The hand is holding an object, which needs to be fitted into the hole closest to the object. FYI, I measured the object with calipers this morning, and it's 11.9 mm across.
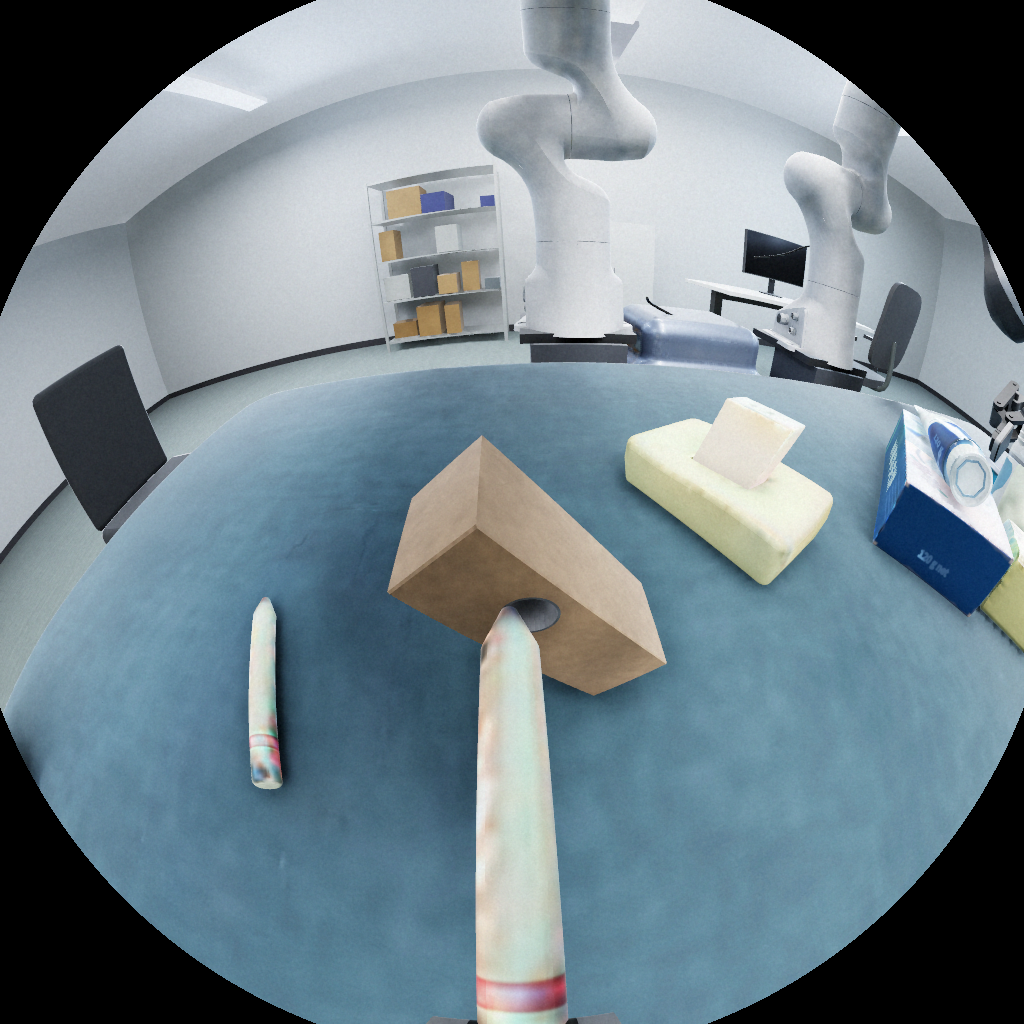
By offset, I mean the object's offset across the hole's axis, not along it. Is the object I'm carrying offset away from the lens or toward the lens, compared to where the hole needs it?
It's offset toward the lens.
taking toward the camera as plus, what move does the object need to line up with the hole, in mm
-5.8 mm
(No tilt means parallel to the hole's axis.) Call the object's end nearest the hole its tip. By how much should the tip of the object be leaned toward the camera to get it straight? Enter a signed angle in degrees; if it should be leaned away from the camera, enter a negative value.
6°
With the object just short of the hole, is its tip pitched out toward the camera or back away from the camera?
Back away from the camera
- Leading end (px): (508, 610)
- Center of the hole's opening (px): (529, 616)
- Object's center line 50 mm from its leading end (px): (516, 843)
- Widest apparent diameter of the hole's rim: 57 px
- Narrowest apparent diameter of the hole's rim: 32 px
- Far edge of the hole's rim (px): (530, 631)
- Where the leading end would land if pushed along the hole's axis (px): (508, 603)
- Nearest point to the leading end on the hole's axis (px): (530, 623)
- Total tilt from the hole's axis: 6°
